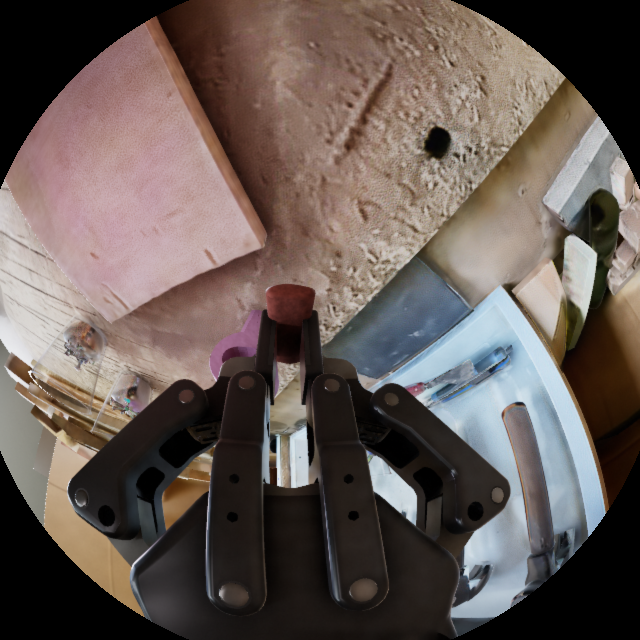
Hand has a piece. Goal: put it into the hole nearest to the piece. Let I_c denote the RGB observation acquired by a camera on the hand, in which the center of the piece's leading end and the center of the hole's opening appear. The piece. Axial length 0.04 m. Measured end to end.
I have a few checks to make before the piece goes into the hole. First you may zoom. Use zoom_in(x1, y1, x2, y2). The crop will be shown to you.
zoom_in(190, 220, 390, 420)
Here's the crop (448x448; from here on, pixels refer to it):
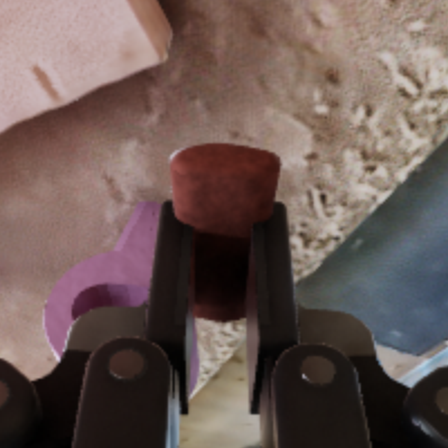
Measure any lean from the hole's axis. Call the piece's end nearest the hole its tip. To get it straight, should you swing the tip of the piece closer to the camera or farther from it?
farther
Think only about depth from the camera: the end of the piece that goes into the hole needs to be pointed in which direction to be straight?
Away from the camera
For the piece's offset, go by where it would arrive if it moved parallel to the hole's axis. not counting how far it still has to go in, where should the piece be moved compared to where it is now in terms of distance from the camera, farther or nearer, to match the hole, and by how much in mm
farther, 9.3 mm
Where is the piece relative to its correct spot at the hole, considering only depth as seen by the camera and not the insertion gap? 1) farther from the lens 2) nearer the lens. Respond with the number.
2
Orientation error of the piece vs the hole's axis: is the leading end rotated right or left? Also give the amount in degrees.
Left, 2°
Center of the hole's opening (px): (117, 308)
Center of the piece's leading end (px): (219, 304)
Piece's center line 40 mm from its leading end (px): (225, 157)
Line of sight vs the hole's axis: 36°
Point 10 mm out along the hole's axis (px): (110, 284)
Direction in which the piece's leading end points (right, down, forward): [-0.12, 0.75, 0.65]
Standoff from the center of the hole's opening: 9.1 mm
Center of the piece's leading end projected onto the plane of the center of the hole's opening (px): (220, 325)
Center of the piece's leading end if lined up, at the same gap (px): (111, 286)
